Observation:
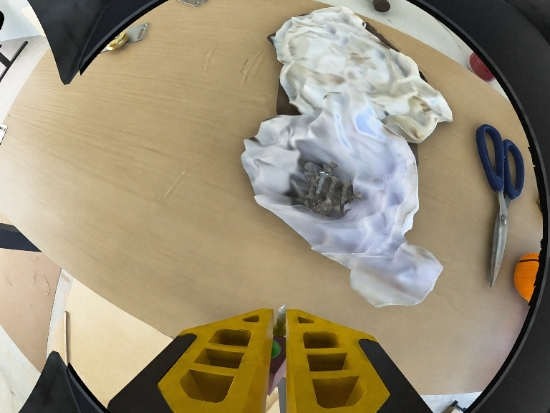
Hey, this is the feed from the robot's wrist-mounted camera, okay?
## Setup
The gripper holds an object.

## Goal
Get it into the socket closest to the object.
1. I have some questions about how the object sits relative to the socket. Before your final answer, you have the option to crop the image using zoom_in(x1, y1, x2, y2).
zoom_in(210, 260, 340, 390)
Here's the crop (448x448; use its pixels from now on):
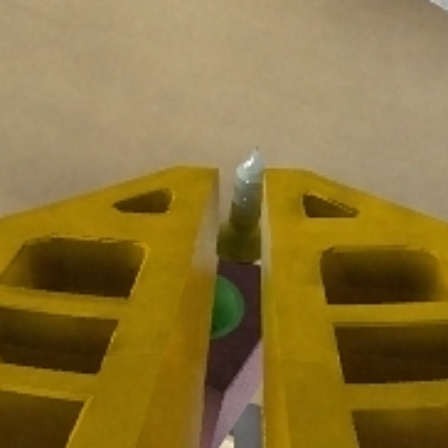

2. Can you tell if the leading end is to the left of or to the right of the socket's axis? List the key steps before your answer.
Leading end at (239, 246), socket at (197, 303)
Gap along the axis ≈ 16.0 mm
Pushed straight in, it lands at (222, 325)
Its miss has a component of 28.9 px to the right
Scale that way ≈ 7.58 px/mm
Offset = 28.9 / 7.58 = 3.8 mm
Final answer: right

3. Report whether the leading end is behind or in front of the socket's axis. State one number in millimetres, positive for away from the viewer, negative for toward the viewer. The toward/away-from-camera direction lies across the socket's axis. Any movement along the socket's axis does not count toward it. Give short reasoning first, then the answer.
Leading end at (239, 246), socket at (197, 303)
Gap along the axis ≈ 16.0 mm
Pushed straight in, it lands at (222, 325)
Its miss has a component of 17.0 px toward the viewer
Scale that way ≈ 5.62 px/mm
Offset = 17.0 / 5.62 = 3.0 mm
Final answer: -3.0
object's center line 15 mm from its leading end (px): (255, 156)
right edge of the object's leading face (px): (268, 251)
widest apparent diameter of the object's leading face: 60 px
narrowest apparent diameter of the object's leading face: 42 px
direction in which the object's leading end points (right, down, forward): [-0.11, 0.94, 0.32]
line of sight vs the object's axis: 43°
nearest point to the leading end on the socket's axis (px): (211, 223)
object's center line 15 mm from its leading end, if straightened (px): (257, 155)
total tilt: 1°
